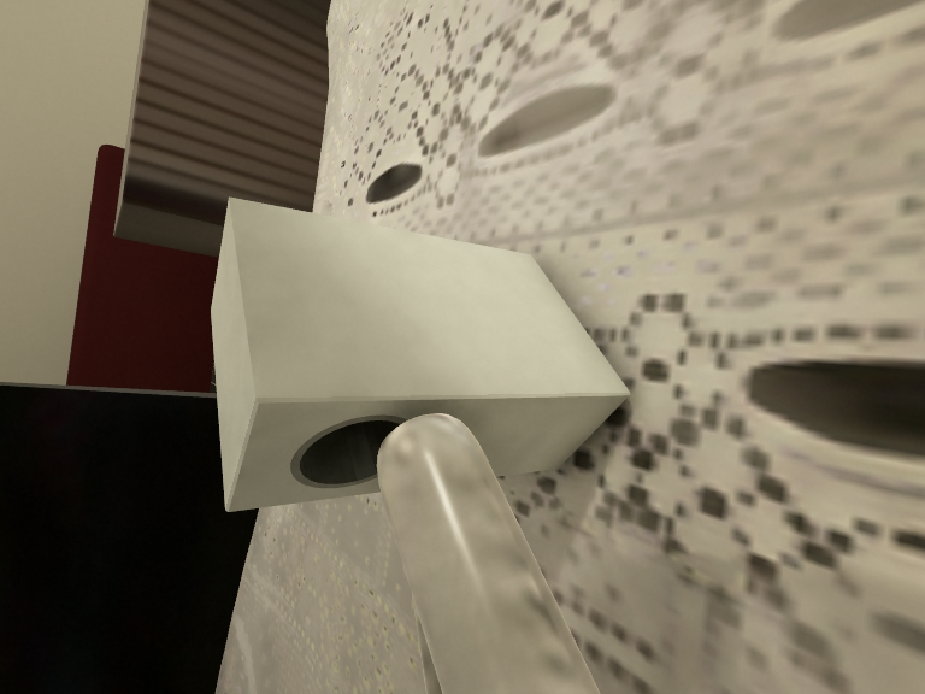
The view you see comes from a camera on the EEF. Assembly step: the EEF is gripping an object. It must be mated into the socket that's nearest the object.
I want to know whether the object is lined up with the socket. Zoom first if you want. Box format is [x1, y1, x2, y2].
[180, 204, 670, 694]
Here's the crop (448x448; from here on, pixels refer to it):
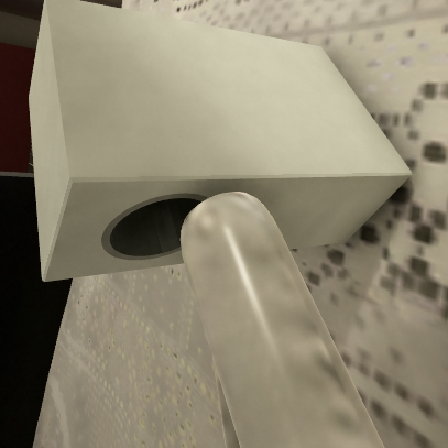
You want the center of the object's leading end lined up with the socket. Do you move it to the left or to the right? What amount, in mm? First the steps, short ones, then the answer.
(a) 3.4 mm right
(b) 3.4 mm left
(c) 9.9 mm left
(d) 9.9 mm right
Leading end at (217, 209), socket at (162, 228)
Gap along the axis ≈ 3.4 mm
Pushed straight in, it lands at (211, 193)
Its miss has a component of 57.5 px to the right
Scale that way ≈ 5.8 px/mm
Offset = 57.5 / 5.8 = 9.9 mm
Final answer: c
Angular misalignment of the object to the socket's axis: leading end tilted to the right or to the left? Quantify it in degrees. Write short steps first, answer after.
Leading end at (217, 209)
30 mm back along its center line: (292, 400)
If it were straight, that would be at (288, 402)
The difference has a component of 5.3 px to the right
At about 7.8 px/mm, that's 5.3 / 7.8 = 0.7 mm
Its tail end leans asin(0.7 / 30) = 1° that way, so its leading end points to the left
Final answer: 1° left
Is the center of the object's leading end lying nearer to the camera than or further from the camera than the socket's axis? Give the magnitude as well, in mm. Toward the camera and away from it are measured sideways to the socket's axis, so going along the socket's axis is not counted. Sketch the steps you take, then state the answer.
Leading end at (217, 209), socket at (162, 228)
Gap along the axis ≈ 3.4 mm
Pushed straight in, it lands at (211, 193)
Its miss has a component of 17.5 px nearer to the camera
Scale that way ≈ 2.9 px/mm
Offset = 17.5 / 2.9 = 6.0 mm
Final answer: 6.0 mm nearer
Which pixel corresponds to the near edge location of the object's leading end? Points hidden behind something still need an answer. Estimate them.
(213, 189)
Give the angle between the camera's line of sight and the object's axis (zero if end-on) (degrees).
62
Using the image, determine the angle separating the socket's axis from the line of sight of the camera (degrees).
61
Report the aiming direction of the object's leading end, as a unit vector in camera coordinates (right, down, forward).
[-0.38, -0.73, 0.57]
